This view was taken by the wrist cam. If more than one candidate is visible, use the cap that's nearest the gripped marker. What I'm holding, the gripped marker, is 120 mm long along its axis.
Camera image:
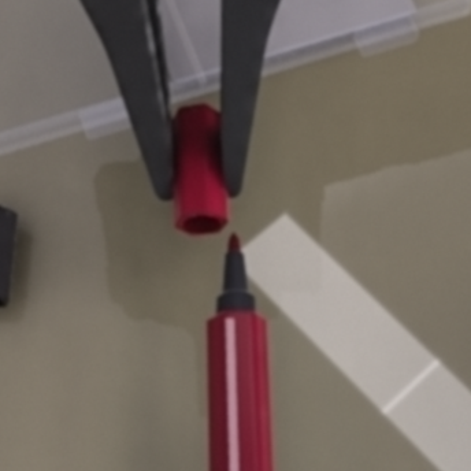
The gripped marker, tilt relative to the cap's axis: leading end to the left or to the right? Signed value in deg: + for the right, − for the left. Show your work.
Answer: Leading end at (233, 232)
30 mm back along its center line: (238, 386)
If it were straight, that would be at (242, 386)
The difference has a component of 4.0 px to the left
At about 5.66 px/mm, that's 4.0 / 5.66 = 0.7 mm
Its tail end leans asin(0.7 / 30) = 1° that way, so its leading end points to the right
So: 1
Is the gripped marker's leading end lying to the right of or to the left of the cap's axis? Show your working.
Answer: Leading end at (233, 232), cap at (201, 224)
Gap along the axis ≈ 7.6 mm
Pushed straight in, it lands at (231, 196)
Its miss has a component of 31.3 px to the right
Scale that way ≈ 4.97 px/mm
Offset = 31.3 / 4.97 = 6.3 mm
So: Right
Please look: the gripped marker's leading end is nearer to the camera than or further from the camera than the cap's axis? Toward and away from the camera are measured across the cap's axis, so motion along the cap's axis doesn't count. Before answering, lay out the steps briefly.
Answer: Leading end at (233, 232), cap at (201, 224)
Gap along the axis ≈ 7.6 mm
Pushed straight in, it lands at (231, 196)
Its miss has a component of 27.1 px nearer to the camera
Scale that way ≈ 2.43 px/mm
Offset = 27.1 / 2.43 = 11.2 mm
So: Nearer
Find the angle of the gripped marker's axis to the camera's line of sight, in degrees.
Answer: 63
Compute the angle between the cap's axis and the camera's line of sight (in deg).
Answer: 63
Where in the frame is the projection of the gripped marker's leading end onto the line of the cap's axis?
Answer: (203, 258)
